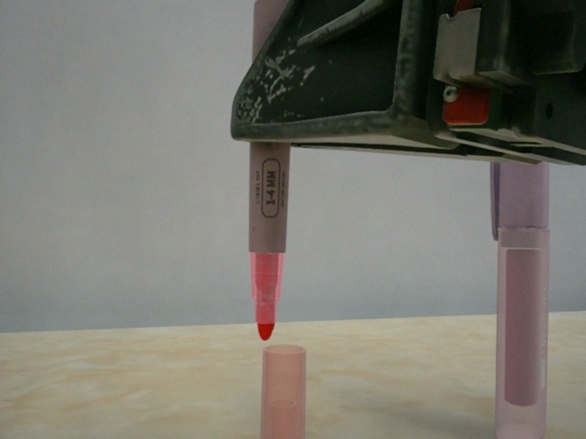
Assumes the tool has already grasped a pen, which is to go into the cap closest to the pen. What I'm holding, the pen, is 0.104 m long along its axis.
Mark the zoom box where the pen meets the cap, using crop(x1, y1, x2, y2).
crop(190, 230, 340, 380)
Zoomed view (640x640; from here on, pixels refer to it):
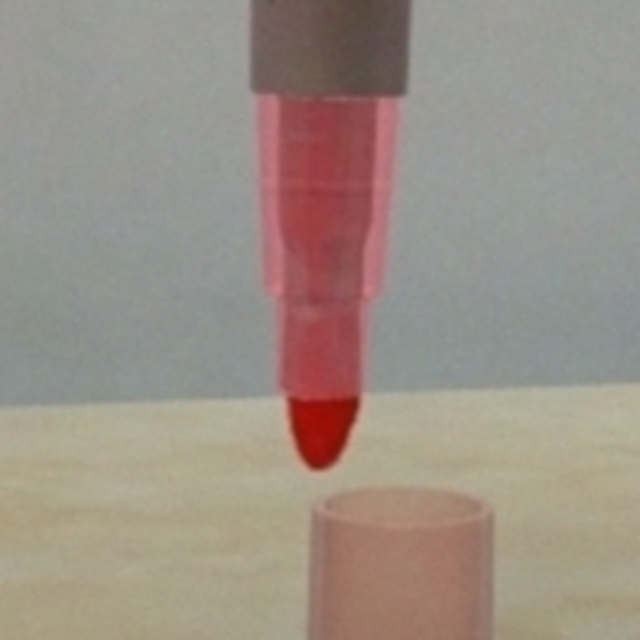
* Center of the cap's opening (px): (403, 504)
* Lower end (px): (318, 471)
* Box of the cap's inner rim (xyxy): [324, 488, 481, 523]
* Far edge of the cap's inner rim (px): (401, 487)
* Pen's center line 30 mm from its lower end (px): (330, 39)
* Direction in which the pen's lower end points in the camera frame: [-0.03, 1.00, -0.01]
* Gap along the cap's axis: 1.7 mm
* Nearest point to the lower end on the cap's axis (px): (403, 480)
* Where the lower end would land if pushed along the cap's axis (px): (317, 496)

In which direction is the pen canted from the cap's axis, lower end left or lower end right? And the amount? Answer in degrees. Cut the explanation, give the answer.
0°

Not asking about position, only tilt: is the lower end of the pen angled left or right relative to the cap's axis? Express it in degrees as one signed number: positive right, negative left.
0

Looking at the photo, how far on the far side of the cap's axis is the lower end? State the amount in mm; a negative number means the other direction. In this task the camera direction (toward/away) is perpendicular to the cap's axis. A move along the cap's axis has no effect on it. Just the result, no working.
2.2
